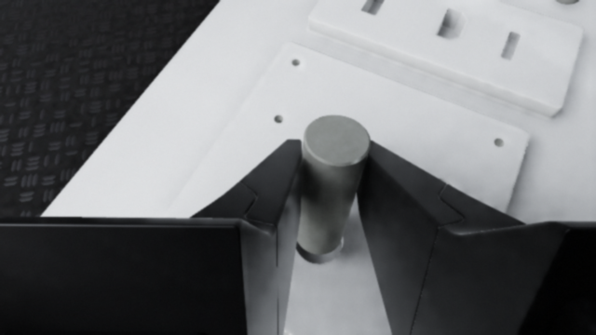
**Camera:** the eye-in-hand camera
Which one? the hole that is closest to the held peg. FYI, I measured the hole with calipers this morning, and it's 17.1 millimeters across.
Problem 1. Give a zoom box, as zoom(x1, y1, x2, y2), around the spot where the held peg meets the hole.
zoom(200, 120, 390, 310)
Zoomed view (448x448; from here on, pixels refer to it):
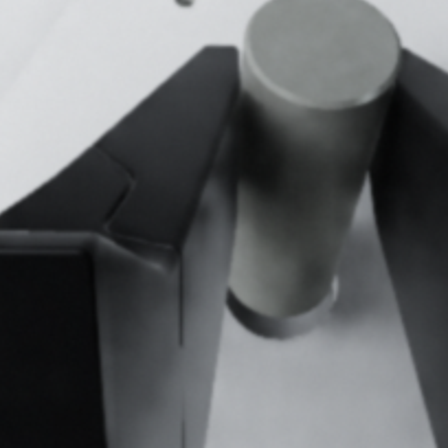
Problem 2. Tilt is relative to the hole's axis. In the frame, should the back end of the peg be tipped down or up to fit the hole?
down
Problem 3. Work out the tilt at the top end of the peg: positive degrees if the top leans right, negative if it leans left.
+5°
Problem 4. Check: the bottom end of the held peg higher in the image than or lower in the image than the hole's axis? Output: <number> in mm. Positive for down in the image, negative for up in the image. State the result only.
-0.5
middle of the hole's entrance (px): [279, 281]
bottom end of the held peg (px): [279, 266]
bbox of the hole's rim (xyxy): [222, 226, 337, 338]
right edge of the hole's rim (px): [337, 280]
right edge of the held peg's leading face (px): [334, 268]
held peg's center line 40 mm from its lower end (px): [312, 99]
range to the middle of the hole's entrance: 13.9 cm
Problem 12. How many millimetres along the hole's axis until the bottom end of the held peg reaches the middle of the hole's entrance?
Hard to tell from nearly end-on: probably 3 to 18 mm. A look from the side would settle it.
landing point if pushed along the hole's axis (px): [278, 277]
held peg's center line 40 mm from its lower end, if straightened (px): [284, 164]
